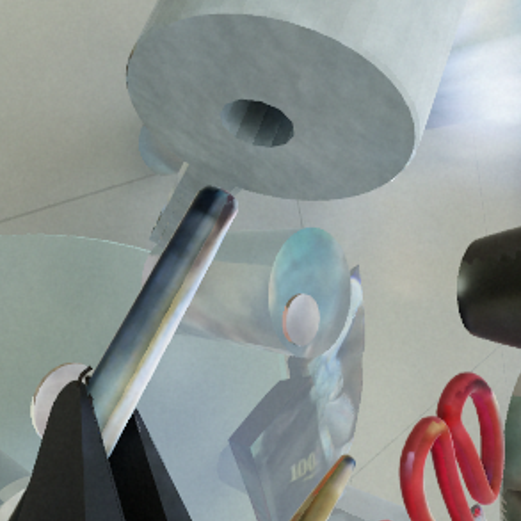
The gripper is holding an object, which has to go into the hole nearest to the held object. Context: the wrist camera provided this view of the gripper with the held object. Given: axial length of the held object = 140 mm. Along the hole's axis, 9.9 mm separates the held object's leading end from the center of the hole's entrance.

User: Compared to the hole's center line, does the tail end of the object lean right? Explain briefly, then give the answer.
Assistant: Leading end at [223, 190]
30 mm back along its center line: [132, 354]
If it were straight, that would be at [149, 363]
The difference has a component of 19.9 px left
At about 6.56 px/mm, that's 19.9 / 6.56 = 3.0 mm
Its tail end leans asin(3.0 / 30) = 6° that way, so its leading end points right
=> no
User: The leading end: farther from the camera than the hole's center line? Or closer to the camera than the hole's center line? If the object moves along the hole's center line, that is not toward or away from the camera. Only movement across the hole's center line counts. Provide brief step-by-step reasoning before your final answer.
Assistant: Leading end at [223, 190], hole at [256, 124]
Gap along the axis ≈ 9.9 mm
Pushed straight in, it lands at [245, 139]
Its miss has a component of 18.1 px farther from the camera
Scale that way ≈ 3.53 px/mm
Offset = 18.1 / 3.53 = 5.1 mm
=> farther
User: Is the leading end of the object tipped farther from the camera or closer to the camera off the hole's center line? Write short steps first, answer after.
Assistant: If it were straight, the object would be seen about 64° from end-on
It's seen about 80° from end-on
Its tail end leans 80 - 64 = 16° farther from the camera, so its leading end points closer to the camera
=> closer
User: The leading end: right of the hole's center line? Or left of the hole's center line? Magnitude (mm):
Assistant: left, 0.7 mm
